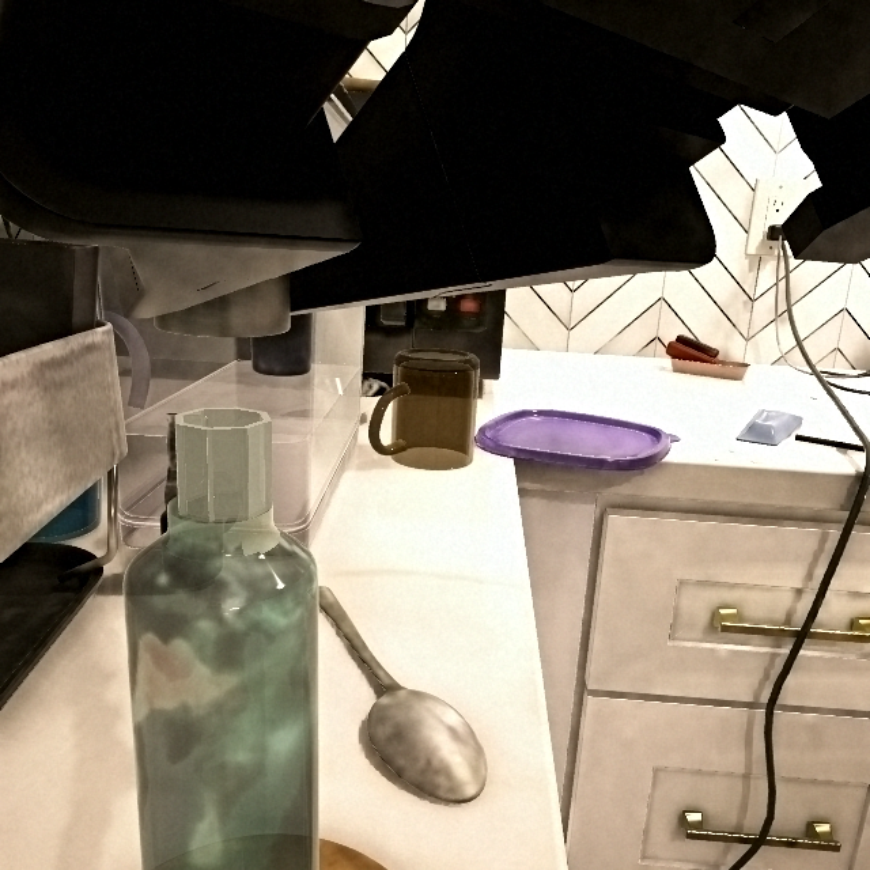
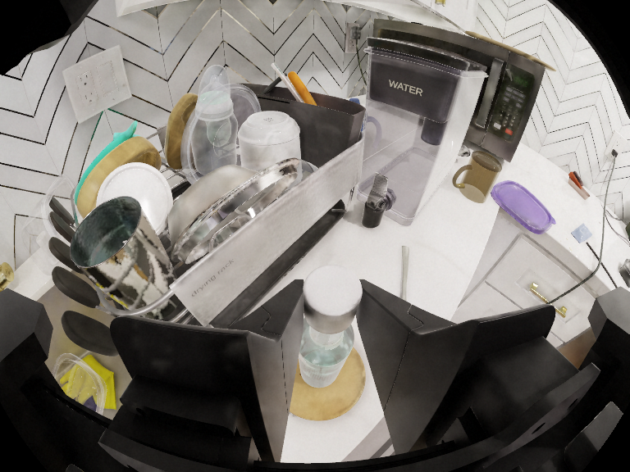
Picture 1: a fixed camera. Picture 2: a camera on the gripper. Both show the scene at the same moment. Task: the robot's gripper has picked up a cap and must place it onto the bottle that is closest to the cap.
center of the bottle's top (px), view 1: (223, 417)
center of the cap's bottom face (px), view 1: (223, 327)
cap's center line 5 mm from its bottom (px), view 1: (223, 298)
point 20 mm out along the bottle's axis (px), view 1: (220, 308)
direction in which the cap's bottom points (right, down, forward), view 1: [-0.06, 0.96, 0.28]
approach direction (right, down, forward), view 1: [-0.05, 0.97, 0.25]
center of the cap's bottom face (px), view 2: (329, 310)
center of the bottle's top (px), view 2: (328, 319)
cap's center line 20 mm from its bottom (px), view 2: (332, 289)
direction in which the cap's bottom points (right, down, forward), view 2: [-0.01, 0.66, 0.75]
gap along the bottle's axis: 1.71 cm
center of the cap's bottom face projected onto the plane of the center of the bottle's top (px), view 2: (327, 324)
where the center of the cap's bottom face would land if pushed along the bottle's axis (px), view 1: (225, 421)
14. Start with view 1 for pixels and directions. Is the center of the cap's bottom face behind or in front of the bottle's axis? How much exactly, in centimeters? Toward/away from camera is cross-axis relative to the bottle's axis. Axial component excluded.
in front, 0.30 cm
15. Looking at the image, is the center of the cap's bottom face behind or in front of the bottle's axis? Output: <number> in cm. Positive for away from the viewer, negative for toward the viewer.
-0.30
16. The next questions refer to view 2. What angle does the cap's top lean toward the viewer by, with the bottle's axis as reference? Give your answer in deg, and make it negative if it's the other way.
1
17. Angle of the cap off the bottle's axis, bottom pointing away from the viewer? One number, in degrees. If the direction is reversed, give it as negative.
1
